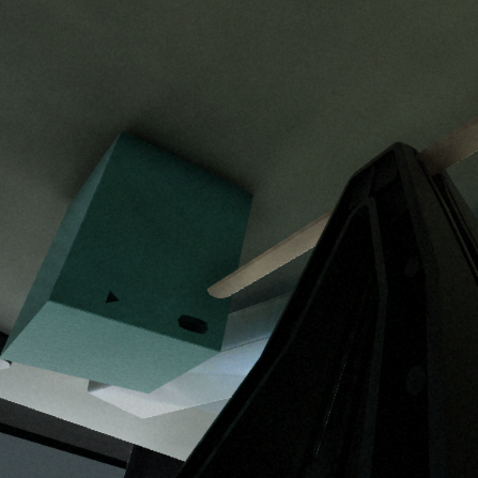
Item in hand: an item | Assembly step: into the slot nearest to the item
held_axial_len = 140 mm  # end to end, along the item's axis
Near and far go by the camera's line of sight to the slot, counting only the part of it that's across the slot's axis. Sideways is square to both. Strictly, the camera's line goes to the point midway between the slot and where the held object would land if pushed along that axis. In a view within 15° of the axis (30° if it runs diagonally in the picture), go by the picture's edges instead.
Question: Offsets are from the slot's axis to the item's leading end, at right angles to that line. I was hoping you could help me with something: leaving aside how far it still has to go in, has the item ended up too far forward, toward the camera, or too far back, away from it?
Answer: back
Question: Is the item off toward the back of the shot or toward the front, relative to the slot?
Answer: Toward the back
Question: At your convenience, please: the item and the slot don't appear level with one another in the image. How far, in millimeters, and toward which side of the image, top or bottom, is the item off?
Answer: Toward the top, 3 mm
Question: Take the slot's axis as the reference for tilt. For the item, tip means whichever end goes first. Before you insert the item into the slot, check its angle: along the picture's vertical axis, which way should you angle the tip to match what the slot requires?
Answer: Down
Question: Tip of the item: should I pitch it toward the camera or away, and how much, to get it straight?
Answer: Toward, 3°
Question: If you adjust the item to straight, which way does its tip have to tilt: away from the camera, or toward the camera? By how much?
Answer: Toward the camera, 3 degrees
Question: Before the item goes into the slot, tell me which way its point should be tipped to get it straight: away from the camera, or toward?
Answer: Toward
